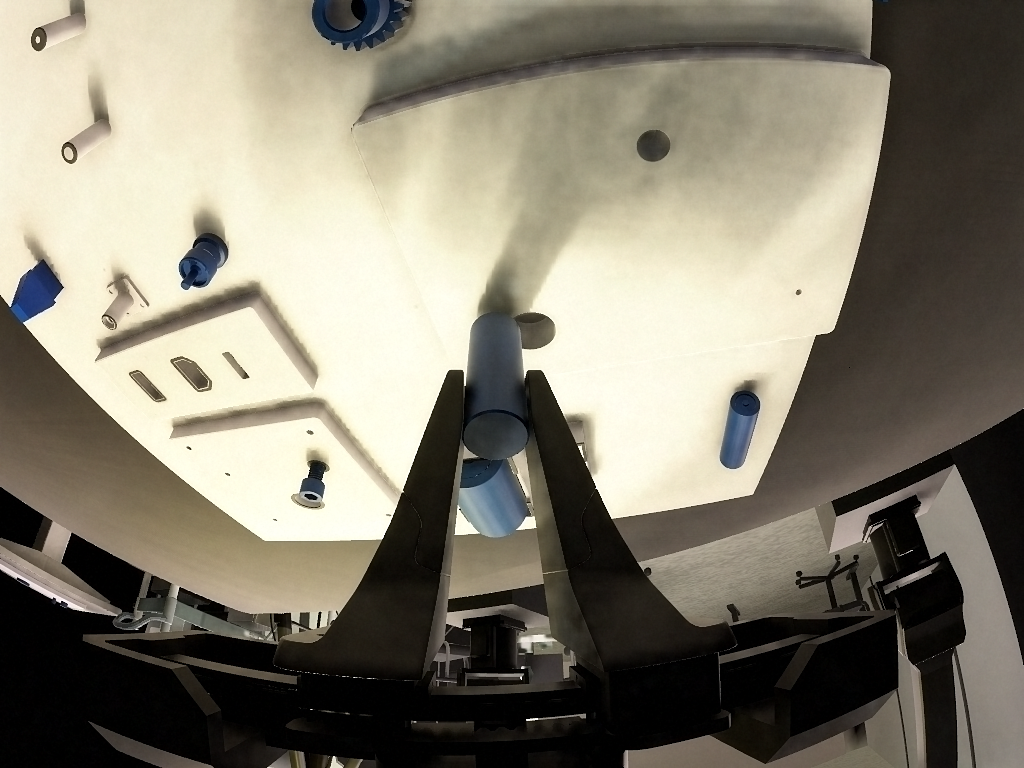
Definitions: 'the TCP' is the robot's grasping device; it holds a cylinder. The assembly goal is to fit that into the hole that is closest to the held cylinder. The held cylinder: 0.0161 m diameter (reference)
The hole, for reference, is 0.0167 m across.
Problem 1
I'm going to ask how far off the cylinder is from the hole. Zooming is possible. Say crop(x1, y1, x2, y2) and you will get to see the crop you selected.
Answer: crop(370, 220, 680, 530)
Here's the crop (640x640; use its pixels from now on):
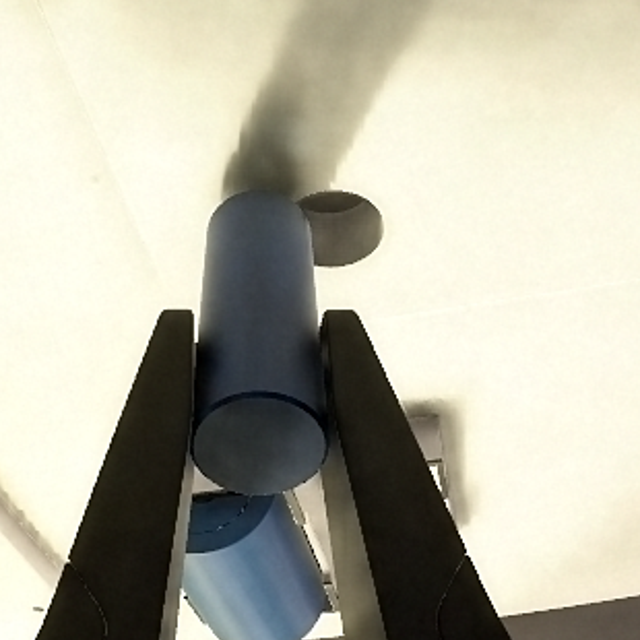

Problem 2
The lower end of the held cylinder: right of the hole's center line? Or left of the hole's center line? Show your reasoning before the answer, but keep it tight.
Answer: Leading end at (258, 234), hole at (332, 230)
Gap along the axis ≈ 5.3 mm
Pushed straight in, it lands at (258, 211)
Its miss has a component of 73.0 px left
Scale that way ≈ 6.23 px/mm
Offset = 73.0 / 6.23 = 11.7 mm
Answer: left

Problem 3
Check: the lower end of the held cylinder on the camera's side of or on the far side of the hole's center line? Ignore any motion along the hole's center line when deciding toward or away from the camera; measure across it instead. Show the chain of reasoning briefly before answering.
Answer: Leading end at (258, 234), hole at (332, 230)
Gap along the axis ≈ 5.3 mm
Pushed straight in, it lands at (258, 211)
Its miss has a component of 20.3 px towards the camera
Scale that way ≈ 4.61 px/mm
Offset = 20.3 / 4.61 = 4.4 mm
Answer: camera's side

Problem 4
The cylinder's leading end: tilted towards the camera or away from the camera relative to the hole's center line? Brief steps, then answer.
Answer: Leading end at (258, 234)
30 mm back along its center line: (258, 349)
If it were straight, that would be at (255, 387)
The difference has a component of 33.0 px towards the camera
At about 4.8 px/mm, that's 33.0 / 4.8 = 6.9 mm
Its back end leans asin(6.9 / 30) = 13° that way, so its leading end points away from the camera
Answer: away

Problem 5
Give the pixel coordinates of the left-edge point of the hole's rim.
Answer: (280, 231)

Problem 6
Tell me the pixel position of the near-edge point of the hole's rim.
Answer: (332, 191)

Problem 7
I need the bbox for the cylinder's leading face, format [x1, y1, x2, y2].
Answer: [206, 188, 310, 278]

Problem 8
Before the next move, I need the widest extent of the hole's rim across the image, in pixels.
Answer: 103

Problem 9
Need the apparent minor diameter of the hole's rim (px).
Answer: 76

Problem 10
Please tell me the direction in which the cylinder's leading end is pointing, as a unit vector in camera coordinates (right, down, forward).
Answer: [-0.03, -0.58, 0.81]
